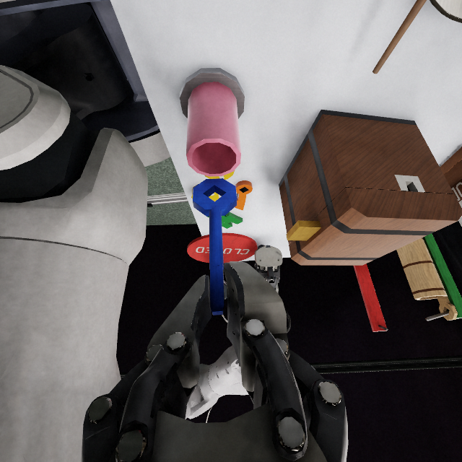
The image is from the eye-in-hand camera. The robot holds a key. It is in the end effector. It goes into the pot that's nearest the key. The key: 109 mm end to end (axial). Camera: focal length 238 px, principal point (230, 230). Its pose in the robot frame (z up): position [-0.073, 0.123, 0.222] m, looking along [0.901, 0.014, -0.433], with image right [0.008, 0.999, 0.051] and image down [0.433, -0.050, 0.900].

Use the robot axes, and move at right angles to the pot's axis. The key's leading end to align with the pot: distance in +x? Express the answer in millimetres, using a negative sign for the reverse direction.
-4.0
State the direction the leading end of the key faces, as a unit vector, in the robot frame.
[0.19, -0.01, -0.98]
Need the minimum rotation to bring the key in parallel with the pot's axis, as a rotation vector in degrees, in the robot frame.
[1, 11, 0]
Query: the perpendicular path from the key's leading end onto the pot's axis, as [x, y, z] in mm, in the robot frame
[-4.0, 0.3, 0.0]
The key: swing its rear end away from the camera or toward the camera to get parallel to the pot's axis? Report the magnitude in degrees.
11 deg away
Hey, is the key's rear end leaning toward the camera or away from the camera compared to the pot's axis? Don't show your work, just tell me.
Toward
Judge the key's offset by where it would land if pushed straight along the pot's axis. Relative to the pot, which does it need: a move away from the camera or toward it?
toward
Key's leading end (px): (214, 182)
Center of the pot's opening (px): (214, 159)
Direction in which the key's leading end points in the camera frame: [-0.06, -0.80, 0.60]
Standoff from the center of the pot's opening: 20.9 mm
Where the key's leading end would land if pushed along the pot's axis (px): (214, 162)
